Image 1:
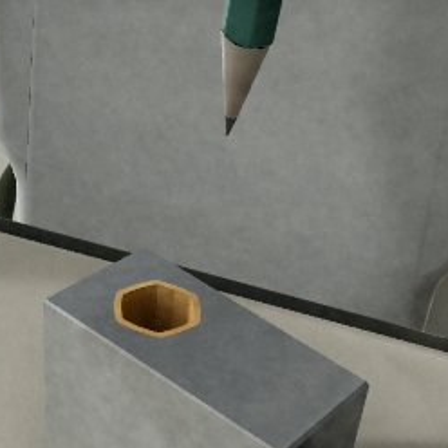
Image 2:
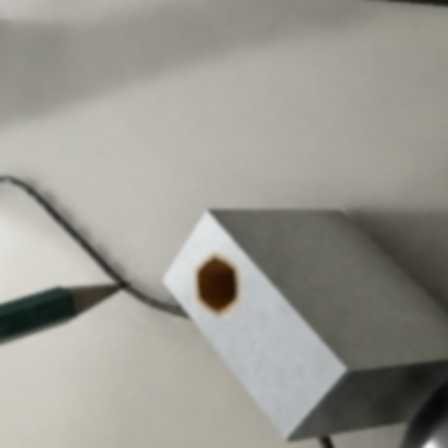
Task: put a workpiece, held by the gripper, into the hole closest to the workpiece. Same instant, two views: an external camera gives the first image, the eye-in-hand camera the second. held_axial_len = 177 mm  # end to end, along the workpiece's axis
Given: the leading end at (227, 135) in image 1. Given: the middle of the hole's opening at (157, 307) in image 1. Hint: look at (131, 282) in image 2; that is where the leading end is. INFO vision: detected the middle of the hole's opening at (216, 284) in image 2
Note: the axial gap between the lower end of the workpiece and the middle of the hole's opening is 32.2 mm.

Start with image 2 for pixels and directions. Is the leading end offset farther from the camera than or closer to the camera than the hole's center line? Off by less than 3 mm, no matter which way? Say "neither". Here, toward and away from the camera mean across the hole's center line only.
Closer

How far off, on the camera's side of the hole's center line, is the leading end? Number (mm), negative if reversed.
8.3

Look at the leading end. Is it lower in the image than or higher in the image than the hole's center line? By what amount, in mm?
Higher, 1.2 mm

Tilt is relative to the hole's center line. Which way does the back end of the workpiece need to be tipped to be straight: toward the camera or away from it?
The back end needs to be tipped away from the camera.

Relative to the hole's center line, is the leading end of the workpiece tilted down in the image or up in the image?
Up
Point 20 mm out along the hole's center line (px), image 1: (165, 205)
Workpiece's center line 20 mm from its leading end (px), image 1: (249, 20)
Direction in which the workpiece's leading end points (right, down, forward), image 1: [-0.29, 0.61, 0.74]
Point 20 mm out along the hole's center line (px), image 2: (149, 287)
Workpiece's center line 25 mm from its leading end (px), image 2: (36, 312)
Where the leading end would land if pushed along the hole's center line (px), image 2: (244, 277)
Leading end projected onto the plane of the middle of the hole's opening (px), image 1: (208, 304)

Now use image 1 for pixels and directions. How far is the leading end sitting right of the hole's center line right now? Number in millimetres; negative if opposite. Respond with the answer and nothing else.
8.1

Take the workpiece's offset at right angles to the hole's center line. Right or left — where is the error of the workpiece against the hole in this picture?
Right
